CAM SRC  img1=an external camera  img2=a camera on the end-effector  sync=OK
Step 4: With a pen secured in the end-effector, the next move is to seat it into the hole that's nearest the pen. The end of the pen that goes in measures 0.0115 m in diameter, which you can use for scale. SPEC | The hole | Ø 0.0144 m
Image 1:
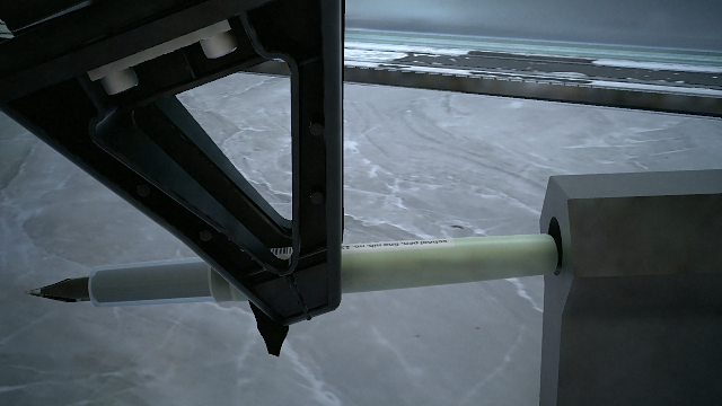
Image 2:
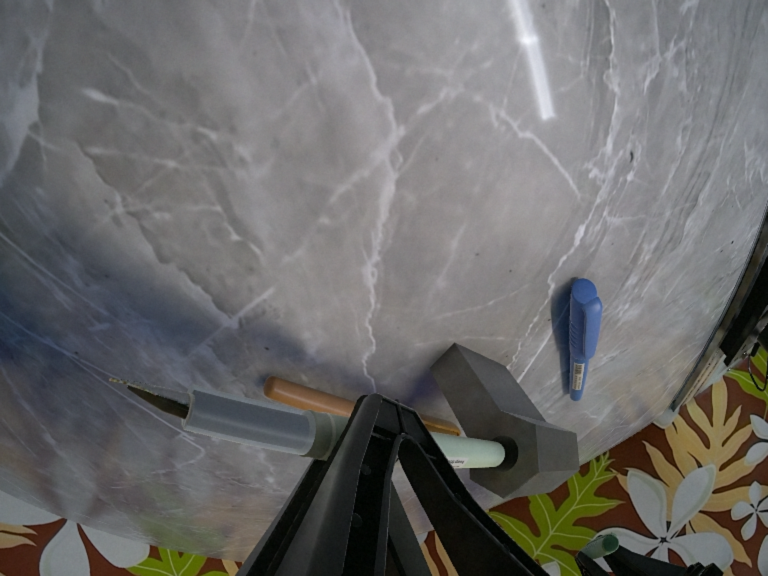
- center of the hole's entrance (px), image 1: (554, 246)
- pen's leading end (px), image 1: (554, 253)
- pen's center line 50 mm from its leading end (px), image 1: (346, 268)
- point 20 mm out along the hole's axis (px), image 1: (471, 249)
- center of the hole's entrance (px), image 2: (501, 453)
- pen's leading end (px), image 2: (496, 454)
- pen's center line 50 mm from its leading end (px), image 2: (400, 447)
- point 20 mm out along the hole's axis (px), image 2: (472, 451)
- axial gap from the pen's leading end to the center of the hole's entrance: 0.5 mm
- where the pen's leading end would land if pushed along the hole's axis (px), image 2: (496, 454)
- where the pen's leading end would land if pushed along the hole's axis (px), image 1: (556, 253)
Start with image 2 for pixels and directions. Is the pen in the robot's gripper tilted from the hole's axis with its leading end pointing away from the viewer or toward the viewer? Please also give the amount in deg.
toward, 3°
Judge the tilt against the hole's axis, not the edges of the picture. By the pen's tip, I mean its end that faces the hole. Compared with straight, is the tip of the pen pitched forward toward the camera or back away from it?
The tip is pitched forward toward the camera.
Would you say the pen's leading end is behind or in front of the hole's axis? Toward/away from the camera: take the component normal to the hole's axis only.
behind
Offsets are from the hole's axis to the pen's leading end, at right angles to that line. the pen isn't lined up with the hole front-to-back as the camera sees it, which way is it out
back, away from the camera
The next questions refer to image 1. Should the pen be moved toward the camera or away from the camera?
away from the camera
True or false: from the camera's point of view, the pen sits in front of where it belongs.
True
